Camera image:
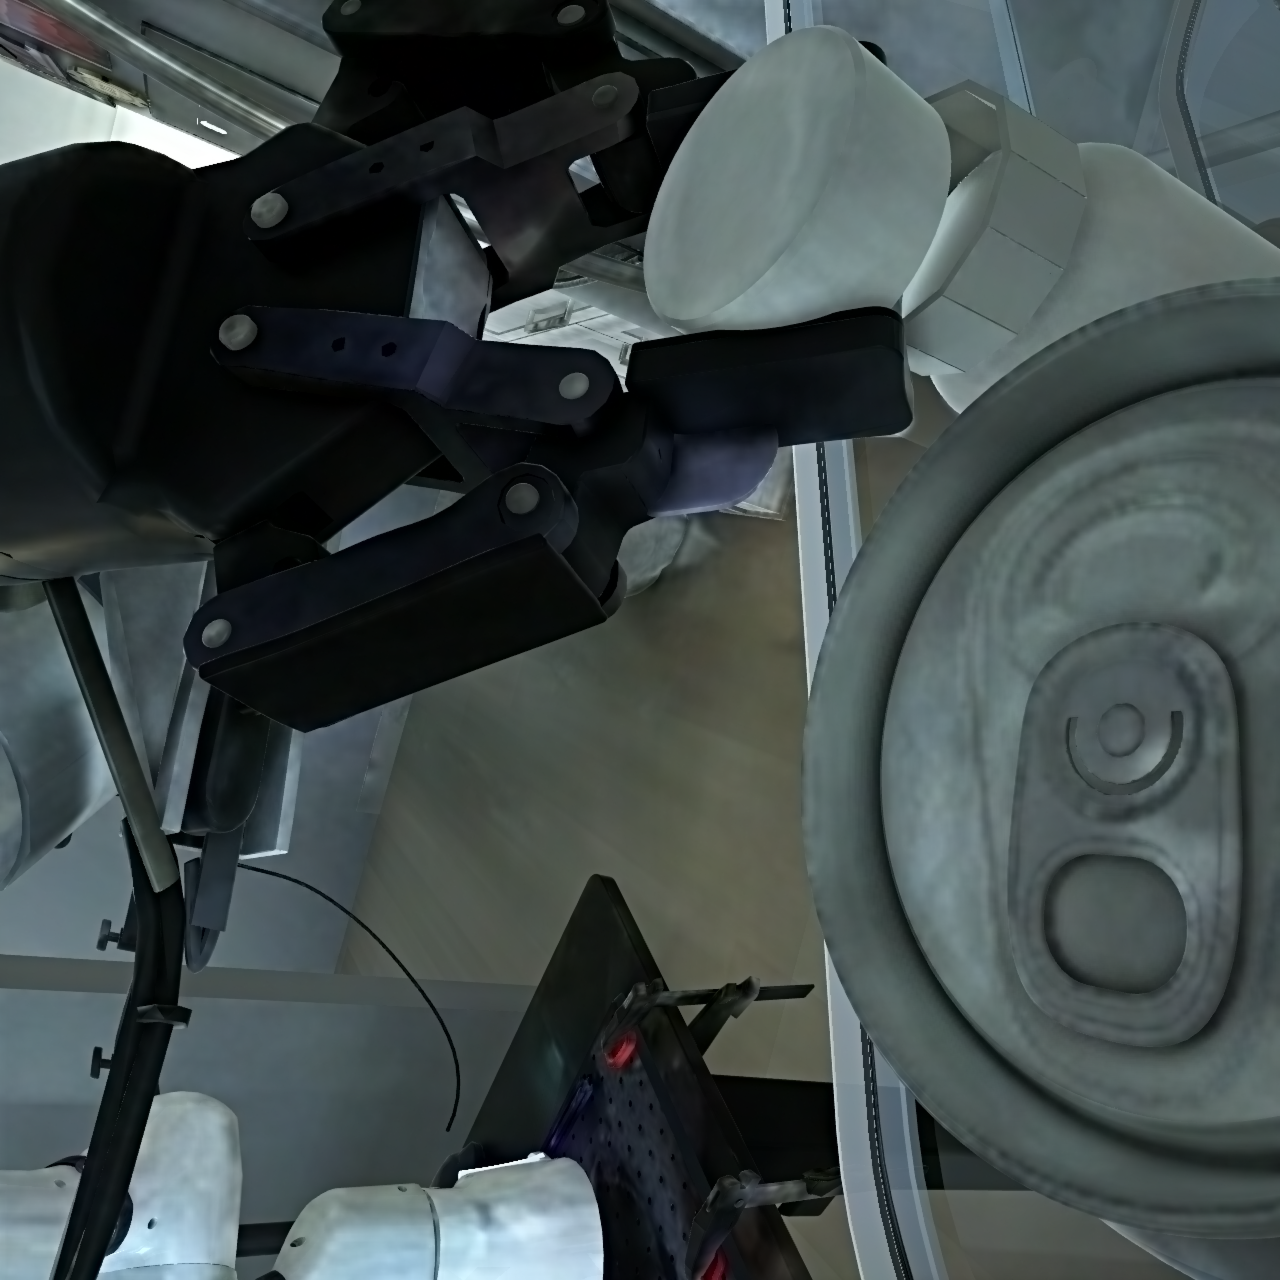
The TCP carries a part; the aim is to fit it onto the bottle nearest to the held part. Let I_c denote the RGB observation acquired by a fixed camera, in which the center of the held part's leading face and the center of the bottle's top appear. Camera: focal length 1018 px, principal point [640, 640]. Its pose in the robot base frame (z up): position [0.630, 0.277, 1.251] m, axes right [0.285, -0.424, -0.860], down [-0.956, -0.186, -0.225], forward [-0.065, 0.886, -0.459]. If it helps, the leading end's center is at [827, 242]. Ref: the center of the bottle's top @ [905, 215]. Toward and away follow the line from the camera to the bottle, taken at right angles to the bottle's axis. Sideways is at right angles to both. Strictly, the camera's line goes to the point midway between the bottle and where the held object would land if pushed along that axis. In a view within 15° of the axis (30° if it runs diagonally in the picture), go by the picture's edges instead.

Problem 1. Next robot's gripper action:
Tilt the part's rear end 6.4 deg down in the image and 5.2 deg away from the camera, pivoting on its leading end. Move the part 8 mm up in the image and 4 mm towards the camera. Then guide it straight on.
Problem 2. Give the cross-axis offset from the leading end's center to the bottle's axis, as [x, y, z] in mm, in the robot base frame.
[5.6, -7.4, 0.0]
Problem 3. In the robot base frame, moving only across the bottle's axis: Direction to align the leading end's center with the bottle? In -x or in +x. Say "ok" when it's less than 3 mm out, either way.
+x
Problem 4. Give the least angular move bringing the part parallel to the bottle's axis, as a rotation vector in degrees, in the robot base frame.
[-7, -4, 0]
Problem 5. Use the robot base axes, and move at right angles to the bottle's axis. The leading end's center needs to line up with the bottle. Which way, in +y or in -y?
-y
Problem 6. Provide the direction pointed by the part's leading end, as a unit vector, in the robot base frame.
[-0.07, 0.13, -0.99]
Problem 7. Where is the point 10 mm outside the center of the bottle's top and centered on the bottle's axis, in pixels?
[853, 185]
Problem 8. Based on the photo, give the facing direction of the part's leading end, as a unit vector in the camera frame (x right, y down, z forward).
[0.78, 0.26, 0.57]
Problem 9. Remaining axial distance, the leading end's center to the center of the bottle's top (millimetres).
7 mm
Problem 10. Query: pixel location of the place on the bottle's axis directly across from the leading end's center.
[869, 195]
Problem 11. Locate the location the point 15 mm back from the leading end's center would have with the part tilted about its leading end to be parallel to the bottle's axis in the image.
[745, 199]
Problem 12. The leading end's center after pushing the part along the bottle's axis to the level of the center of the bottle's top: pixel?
[862, 260]
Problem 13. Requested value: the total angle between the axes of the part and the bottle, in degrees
8.3 deg
